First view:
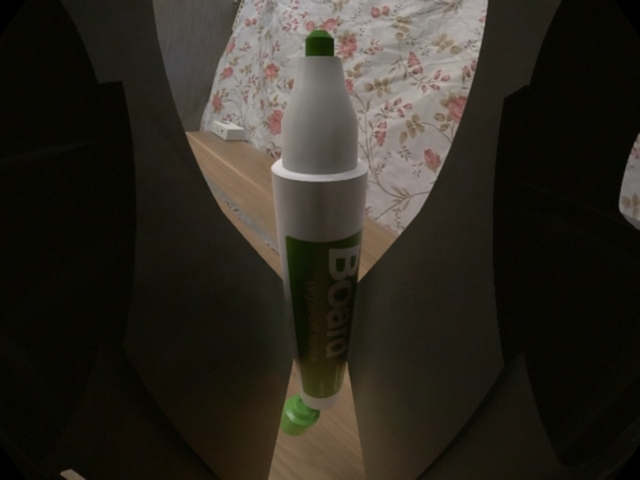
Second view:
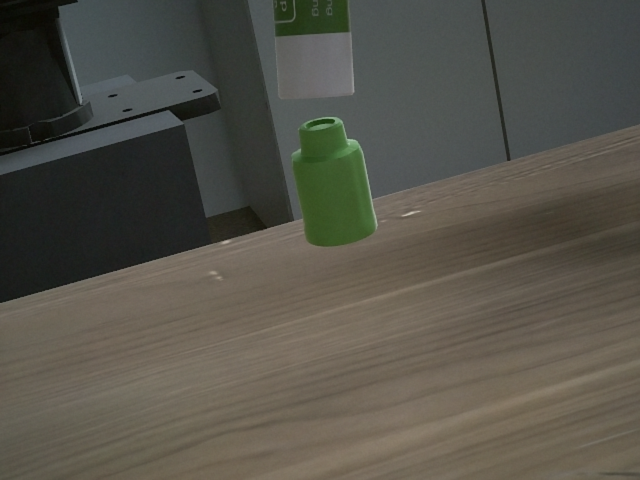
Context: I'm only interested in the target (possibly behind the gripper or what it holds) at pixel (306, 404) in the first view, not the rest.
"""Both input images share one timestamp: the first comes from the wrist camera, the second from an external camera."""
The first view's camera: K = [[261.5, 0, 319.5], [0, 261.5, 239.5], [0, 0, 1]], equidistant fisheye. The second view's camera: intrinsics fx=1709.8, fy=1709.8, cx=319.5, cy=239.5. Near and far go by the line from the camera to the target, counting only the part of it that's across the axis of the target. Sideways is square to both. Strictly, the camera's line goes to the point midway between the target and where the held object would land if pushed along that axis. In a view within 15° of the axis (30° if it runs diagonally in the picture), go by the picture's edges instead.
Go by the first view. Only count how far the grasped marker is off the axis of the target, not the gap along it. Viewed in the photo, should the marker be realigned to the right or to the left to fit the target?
Left
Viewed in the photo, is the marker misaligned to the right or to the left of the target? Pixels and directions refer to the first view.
Right
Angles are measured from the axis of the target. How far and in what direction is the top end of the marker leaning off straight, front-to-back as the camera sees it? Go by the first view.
8° toward the camera
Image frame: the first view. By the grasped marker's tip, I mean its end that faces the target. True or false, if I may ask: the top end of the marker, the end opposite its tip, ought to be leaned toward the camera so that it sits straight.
False
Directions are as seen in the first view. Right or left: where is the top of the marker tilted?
left
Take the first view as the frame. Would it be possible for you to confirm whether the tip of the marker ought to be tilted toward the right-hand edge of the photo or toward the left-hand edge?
It ought to be tilted toward the left-hand edge.
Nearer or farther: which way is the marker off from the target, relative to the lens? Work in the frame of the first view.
Farther
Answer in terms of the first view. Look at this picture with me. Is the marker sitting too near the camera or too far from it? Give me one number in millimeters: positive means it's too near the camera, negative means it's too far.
-4.9 mm
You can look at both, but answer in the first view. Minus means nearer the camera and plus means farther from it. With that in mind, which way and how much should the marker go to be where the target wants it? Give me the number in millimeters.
-4.9 mm
